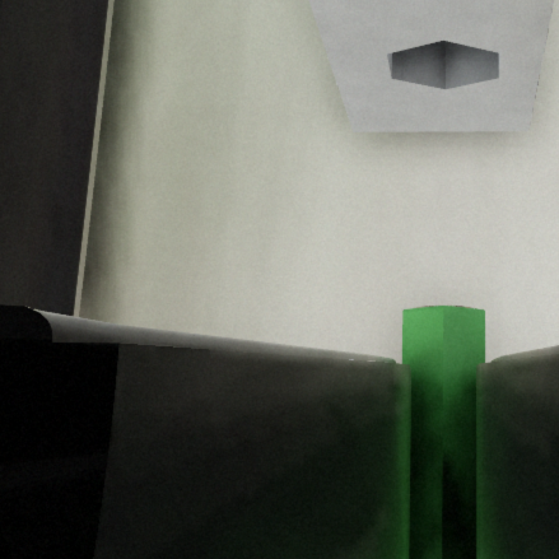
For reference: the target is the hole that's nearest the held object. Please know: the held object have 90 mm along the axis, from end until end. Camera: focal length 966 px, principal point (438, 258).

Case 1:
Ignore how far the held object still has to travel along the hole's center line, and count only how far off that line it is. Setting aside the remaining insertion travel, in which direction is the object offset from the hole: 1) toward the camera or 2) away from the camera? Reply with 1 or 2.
1
